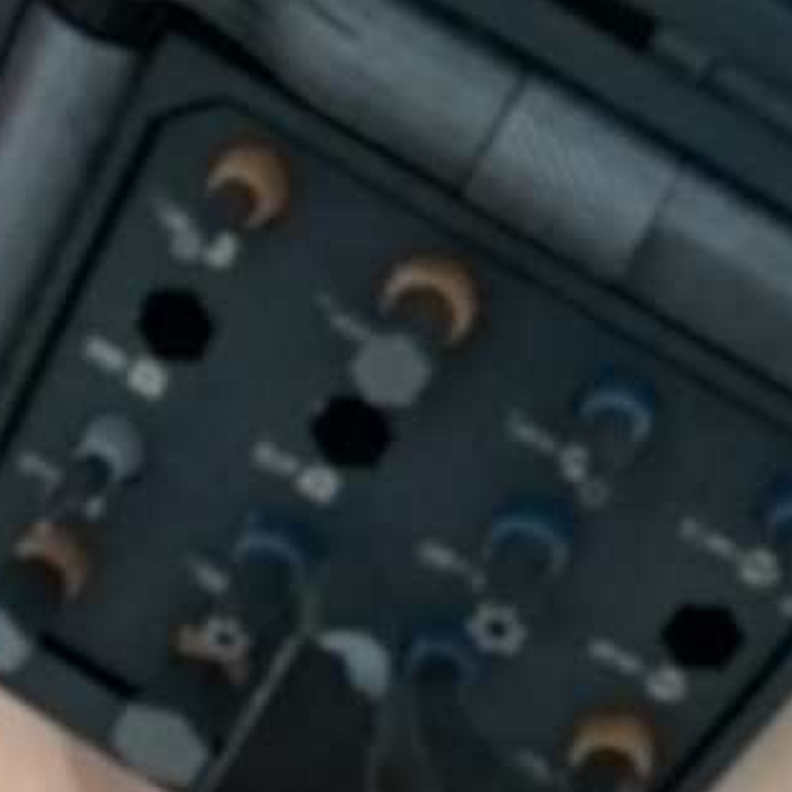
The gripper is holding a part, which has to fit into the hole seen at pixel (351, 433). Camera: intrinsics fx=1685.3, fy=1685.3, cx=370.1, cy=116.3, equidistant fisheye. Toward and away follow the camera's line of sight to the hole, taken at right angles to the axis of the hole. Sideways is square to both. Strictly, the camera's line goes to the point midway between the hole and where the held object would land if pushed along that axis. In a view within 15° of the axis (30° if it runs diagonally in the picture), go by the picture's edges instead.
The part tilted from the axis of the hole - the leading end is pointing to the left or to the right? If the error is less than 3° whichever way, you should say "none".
left

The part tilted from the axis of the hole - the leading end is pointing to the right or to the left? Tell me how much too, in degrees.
15° left

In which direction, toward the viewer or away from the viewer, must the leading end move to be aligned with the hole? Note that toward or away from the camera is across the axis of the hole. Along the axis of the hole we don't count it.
toward

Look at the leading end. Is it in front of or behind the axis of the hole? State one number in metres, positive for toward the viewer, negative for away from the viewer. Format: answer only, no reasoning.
-0.0020

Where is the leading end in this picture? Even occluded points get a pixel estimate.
x=348, y=587

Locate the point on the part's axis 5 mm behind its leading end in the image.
x=347, y=626

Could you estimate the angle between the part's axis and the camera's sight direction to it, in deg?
37

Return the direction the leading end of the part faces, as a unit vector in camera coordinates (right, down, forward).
[0.01, -0.36, 0.93]

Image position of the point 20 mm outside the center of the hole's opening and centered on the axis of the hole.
x=281, y=547

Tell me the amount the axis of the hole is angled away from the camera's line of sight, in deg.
31

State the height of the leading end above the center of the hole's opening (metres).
0.0174

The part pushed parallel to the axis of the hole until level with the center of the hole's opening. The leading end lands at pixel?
x=402, y=483

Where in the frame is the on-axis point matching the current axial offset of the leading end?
x=291, y=531
